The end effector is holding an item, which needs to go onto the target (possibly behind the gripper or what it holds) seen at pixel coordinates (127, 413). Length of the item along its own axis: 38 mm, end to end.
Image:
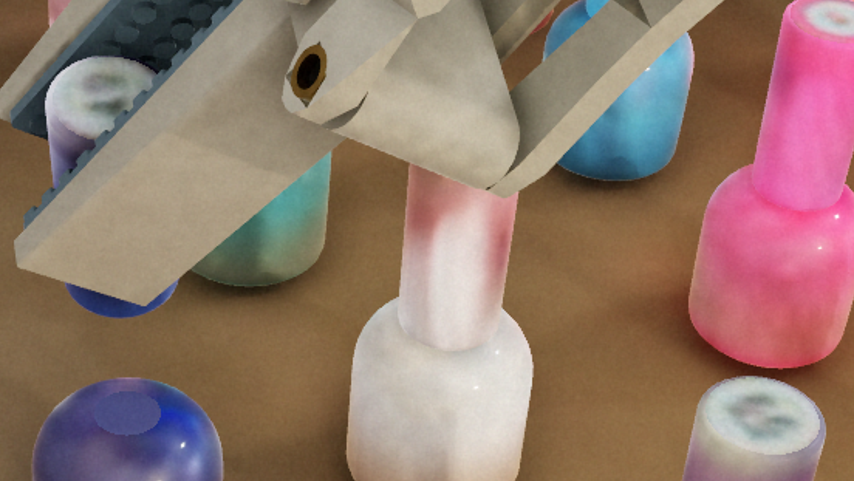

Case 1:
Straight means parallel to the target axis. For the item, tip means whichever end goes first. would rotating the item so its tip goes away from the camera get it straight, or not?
no

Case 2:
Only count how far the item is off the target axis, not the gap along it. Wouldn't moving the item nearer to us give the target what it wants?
Yes

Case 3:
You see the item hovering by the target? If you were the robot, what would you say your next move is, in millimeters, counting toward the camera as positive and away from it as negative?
+1.7 mm

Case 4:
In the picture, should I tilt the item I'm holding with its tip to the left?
Yes

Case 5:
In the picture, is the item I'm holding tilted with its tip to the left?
No
